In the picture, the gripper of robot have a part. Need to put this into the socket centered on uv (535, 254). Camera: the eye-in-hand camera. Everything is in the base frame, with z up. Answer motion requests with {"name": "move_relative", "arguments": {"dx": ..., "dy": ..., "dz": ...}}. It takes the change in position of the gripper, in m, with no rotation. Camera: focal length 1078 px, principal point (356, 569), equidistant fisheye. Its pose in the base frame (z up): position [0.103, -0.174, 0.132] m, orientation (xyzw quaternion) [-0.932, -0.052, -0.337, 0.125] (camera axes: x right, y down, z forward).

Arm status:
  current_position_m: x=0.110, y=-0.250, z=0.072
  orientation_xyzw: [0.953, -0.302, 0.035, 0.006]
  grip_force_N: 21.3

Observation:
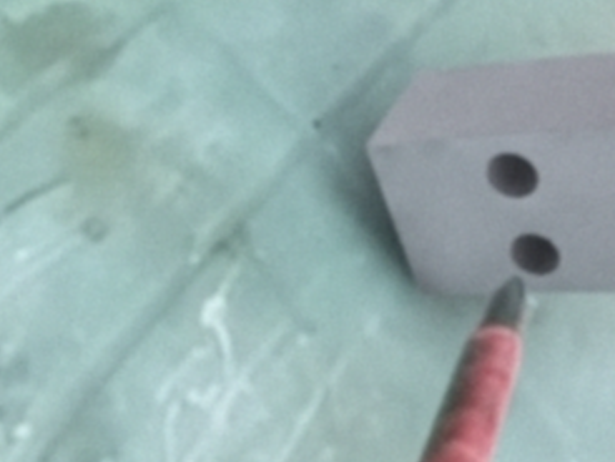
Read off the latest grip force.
21.3 N
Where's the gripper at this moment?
x=0.110, y=-0.250, z=0.072
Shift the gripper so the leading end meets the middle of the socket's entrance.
{"name": "move_relative", "arguments": {"dx": 0.013, "dy": 0.014, "dz": -0.006}}
